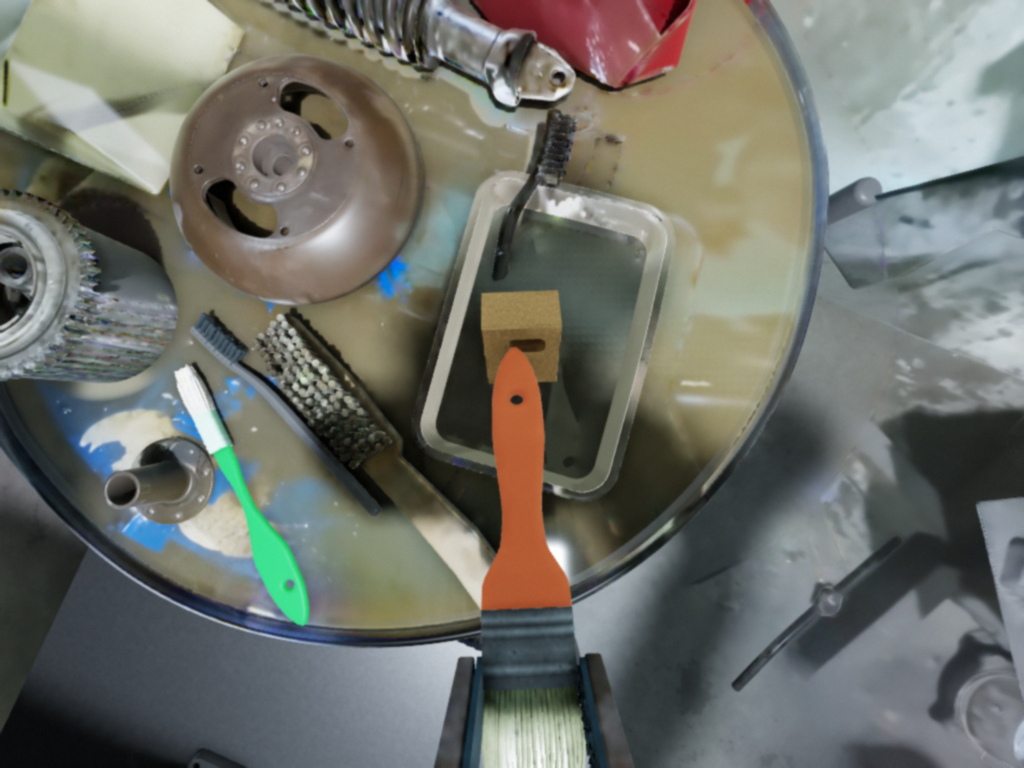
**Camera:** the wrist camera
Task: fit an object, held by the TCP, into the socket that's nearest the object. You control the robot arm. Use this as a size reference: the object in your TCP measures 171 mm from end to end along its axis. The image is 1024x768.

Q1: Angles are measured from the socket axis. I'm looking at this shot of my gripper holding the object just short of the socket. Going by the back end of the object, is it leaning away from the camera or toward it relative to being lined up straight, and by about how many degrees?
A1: Away from the camera, 11°
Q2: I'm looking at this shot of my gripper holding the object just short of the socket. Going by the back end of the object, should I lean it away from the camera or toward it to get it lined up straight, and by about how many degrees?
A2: Toward the camera, 11°
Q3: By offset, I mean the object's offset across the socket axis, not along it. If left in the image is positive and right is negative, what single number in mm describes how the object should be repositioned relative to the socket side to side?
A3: -6.1 mm
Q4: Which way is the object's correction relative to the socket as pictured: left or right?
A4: Right
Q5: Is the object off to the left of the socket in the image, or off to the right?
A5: It's off to the left.
